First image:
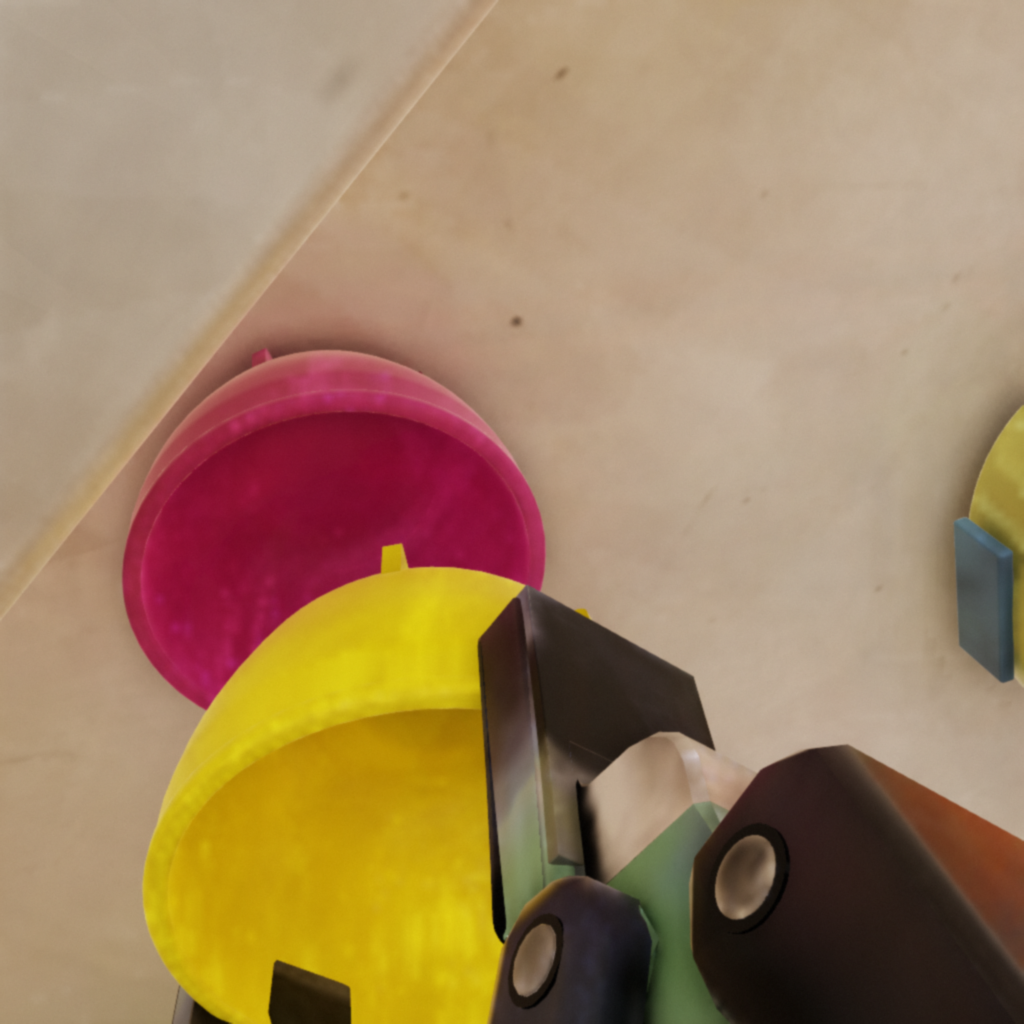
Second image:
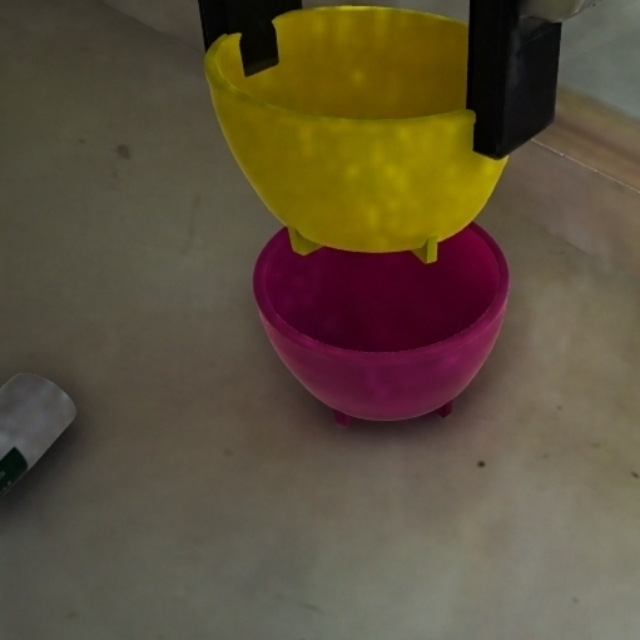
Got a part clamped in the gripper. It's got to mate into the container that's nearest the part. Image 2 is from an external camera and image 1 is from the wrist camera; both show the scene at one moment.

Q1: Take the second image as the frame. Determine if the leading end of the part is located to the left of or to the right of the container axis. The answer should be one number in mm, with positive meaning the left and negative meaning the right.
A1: +0.3
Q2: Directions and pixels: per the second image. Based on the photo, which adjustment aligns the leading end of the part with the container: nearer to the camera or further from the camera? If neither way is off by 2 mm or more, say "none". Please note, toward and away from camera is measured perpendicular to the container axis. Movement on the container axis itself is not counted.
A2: further
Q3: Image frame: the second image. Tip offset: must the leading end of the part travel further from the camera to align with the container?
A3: yes
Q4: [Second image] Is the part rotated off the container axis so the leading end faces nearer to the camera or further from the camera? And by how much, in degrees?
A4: nearer, 7.4°
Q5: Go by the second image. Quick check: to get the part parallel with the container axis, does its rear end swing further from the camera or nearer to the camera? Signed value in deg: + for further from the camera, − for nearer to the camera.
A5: -7.4
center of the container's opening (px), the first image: [342, 583]
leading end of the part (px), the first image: [429, 683]
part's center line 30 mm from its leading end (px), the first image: [437, 873]
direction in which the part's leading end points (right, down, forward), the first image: [-0.08, -0.55, 0.83]
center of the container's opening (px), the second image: [384, 270]
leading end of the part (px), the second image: [379, 214]
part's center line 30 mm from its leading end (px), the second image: [371, 79]
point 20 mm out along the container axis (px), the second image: [380, 202]
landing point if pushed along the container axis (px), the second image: [384, 294]
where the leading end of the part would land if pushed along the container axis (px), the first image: [403, 576]
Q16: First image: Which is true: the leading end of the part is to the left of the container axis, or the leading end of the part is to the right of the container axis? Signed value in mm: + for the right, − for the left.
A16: +8.6
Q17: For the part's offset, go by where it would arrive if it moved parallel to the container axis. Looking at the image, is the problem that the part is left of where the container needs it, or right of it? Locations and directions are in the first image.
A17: It's right of it.
